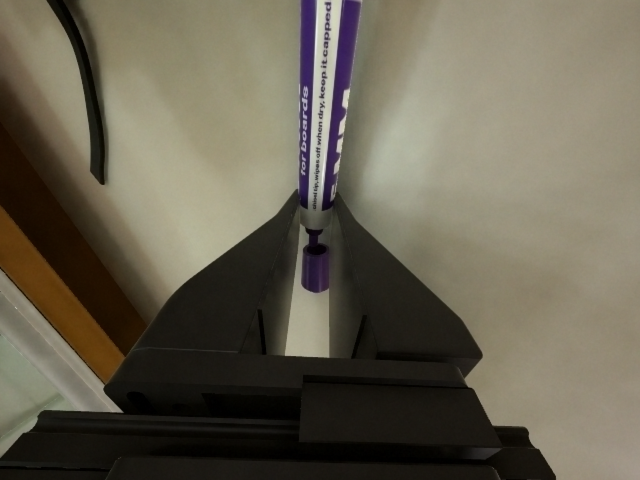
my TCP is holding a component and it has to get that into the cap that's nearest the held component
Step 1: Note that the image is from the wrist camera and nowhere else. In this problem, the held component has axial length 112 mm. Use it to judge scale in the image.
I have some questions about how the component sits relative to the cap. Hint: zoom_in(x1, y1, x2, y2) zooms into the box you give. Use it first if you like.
zoom_in(260, 190, 360, 290)
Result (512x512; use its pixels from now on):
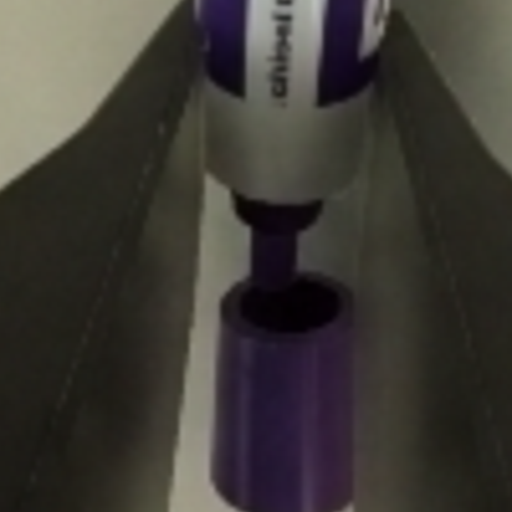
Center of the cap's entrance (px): (289, 304)
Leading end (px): (271, 288)
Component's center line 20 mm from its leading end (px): (281, 142)
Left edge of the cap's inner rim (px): (237, 304)
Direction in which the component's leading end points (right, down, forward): [-0.07, 0.72, 0.69]
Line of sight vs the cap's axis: 58°
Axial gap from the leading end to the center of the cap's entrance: 0.6 mm
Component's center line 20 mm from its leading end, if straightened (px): (270, 116)
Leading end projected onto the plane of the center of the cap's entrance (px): (271, 293)
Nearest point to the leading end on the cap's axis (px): (289, 299)

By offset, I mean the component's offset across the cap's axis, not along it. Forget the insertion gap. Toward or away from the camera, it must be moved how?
Toward the camera

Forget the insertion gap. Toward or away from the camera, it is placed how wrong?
Too far away from the camera

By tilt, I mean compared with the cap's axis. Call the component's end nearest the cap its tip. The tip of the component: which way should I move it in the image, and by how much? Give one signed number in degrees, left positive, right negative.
-3°

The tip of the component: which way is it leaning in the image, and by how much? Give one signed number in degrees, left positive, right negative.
3°

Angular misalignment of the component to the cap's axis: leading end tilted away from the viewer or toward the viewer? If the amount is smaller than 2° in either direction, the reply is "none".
Away

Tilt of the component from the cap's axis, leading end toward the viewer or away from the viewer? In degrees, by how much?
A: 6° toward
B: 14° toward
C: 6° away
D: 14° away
D
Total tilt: 15°
